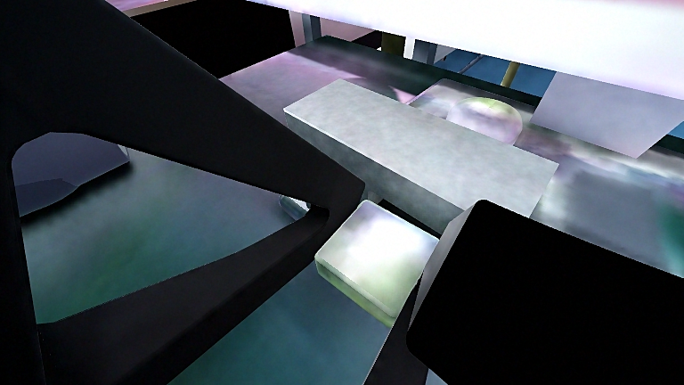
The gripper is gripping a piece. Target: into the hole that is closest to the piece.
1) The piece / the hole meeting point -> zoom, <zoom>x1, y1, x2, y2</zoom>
<zoom>330, 150, 520, 340</zoom>
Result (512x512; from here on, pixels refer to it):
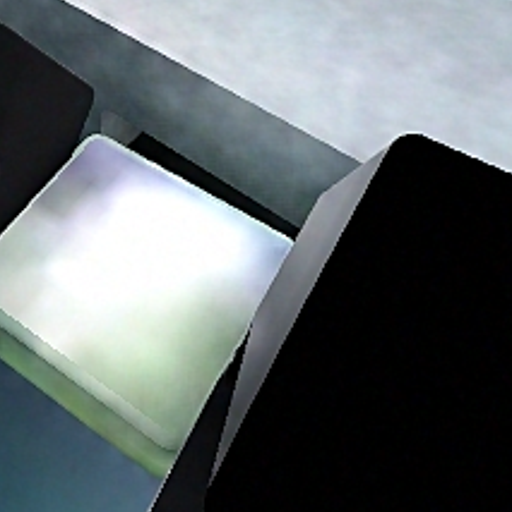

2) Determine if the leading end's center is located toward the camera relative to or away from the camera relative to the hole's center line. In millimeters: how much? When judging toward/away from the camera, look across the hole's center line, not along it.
Toward, 4 mm

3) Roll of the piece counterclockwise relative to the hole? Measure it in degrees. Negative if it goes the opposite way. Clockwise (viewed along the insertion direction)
-1

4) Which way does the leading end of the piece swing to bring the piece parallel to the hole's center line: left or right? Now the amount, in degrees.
Right, 5 degrees

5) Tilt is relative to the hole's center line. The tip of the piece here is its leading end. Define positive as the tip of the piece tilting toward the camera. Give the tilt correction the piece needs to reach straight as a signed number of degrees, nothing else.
2

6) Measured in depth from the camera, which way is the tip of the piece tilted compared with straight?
Away from the camera

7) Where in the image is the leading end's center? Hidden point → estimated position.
[187, 205]

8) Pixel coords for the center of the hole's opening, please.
[198, 205]

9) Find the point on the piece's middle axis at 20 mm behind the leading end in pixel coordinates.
[77, 352]

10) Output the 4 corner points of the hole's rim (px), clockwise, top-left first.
[102, 105], [333, 249], [300, 309], [98, 172]

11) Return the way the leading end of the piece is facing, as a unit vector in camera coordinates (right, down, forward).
[0.62, -0.60, 0.51]

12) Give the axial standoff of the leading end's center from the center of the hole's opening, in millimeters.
3 mm

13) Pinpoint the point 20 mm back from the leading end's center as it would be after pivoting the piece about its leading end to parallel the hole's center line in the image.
[62, 341]

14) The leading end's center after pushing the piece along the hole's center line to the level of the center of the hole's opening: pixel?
[206, 185]
